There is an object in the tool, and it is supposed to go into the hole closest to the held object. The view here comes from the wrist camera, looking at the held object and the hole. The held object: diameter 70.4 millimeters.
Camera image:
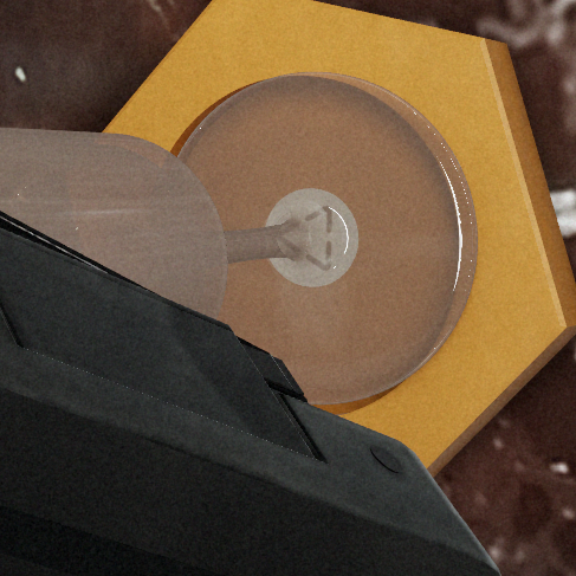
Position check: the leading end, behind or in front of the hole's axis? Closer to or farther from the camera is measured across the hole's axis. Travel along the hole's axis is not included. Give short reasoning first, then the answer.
Leading end at [313, 237], hole at [294, 246]
Gap along the axis ≈ 5.5 mm
Pushed straight in, it lands at [324, 236]
Its miss has a component of 30.0 px toward the viewer
Scale that way ≈ 4.25 px/mm
Offset = 30.0 / 4.25 = 7.1 mm
Final answer: In front
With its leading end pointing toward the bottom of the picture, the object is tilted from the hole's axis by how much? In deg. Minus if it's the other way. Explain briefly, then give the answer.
Leading end at [313, 237]
50 mm back along its center line: [229, 247]
If it were straight, that would be at [206, 241]
The difference has a component of 6.5 px toward the bottom of the picture
At about 5.32 px/mm, that's 6.5 / 5.32 = 1.2 mm
Its rear end leans asin(1.2 / 50) = 1° that way, so its leading end points toward the top of the picture
Final answer: -1
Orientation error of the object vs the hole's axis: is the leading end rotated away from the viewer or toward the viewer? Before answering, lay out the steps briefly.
Leading end at [313, 237]
50 mm back along its center line: [229, 247]
If it were straight, that would be at [206, 241]
The difference has a component of 22.1 px toward the viewer
At about 4.74 px/mm, that's 22.1 / 4.74 = 4.7 mm
Its rear end leans asin(4.7 / 50) = 5° that way, so its leading end points away from the viewer
Final answer: Away
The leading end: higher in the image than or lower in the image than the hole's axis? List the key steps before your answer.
Leading end at [313, 237], hole at [294, 246]
Gap along the axis ≈ 5.5 mm
Pushed straight in, it lands at [324, 236]
Its miss has a component of 8.2 px toward the top of the picture
Scale that way ≈ 4.64 px/mm
Offset = 8.2 / 4.64 = 1.8 mm
Final answer: Higher
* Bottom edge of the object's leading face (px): [324, 403]
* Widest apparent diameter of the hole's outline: 344 px
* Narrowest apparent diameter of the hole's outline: 312 px
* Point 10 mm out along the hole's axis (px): [275, 247]
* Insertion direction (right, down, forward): [0.51, 0.05, 0.86]
